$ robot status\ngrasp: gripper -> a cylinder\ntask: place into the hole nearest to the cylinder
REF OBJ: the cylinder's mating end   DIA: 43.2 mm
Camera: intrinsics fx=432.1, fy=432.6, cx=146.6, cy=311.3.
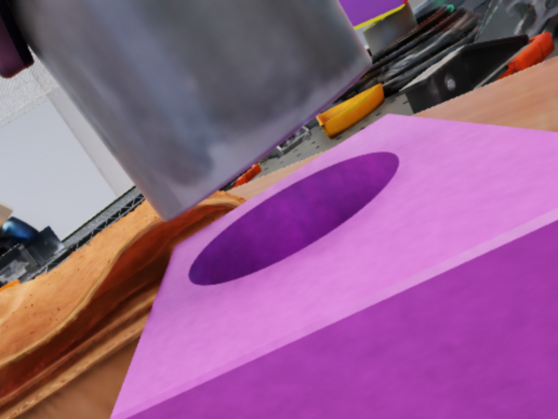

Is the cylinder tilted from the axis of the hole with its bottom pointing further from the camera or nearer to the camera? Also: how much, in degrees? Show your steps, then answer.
Bottom at [257, 150]
20 mm back along its center line: [192, 55]
If it were straight, that would be at [198, 48]
The difference has a component of 0.8 px further from the camera
At about 0.68 px/mm, that's 0.8 / 0.68 = 1.2 mm
Its tail end leans asin(1.2 / 20) = 3° that way, so its bottom points nearer to the camera
So: Nearer, 3 deg

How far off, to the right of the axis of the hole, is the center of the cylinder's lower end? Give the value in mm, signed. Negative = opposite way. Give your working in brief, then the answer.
Bottom at [257, 150], hole at [280, 218]
Gap along the axis ≈ 14.3 mm
Pushed straight in, it lands at [294, 215]
Its miss has a component of 12.8 px to the right
Scale that way ≈ 5.43 px/mm
Offset = 12.8 / 5.43 = 2.4 mm
So: 2.4

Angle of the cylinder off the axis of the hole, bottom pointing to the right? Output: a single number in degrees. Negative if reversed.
4

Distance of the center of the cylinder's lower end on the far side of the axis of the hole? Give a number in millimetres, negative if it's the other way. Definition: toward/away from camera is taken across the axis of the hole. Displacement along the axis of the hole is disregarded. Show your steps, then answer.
Bottom at [257, 150], hole at [280, 218]
Gap along the axis ≈ 14.3 mm
Pushed straight in, it lands at [294, 215]
Its miss has a component of 4.5 px nearer to the camera
Scale that way ≈ 1.36 px/mm
Offset = 4.5 / 1.36 = 3.3 mm
So: -3.3

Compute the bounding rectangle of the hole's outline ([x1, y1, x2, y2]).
[189, 151, 399, 285]

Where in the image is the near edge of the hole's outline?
[297, 251]

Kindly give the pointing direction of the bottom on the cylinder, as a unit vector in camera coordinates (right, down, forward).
[0.61, 0.77, 0.19]

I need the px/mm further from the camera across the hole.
1.3

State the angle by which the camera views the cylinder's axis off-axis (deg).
87 deg
